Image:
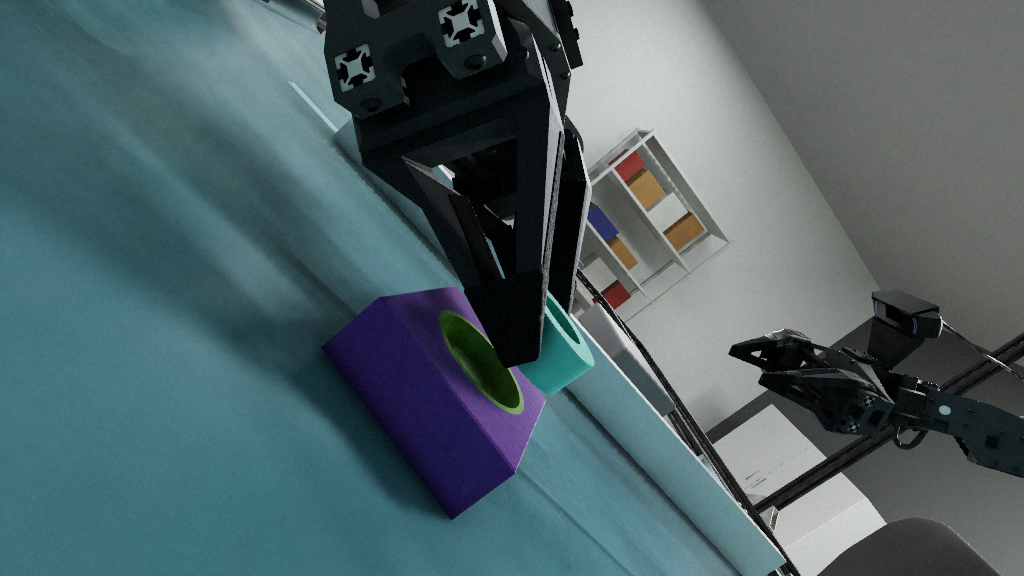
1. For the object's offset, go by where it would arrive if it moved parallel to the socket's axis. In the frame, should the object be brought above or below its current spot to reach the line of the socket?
Above

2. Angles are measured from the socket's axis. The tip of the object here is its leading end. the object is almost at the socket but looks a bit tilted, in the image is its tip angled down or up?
its tip is angled up.
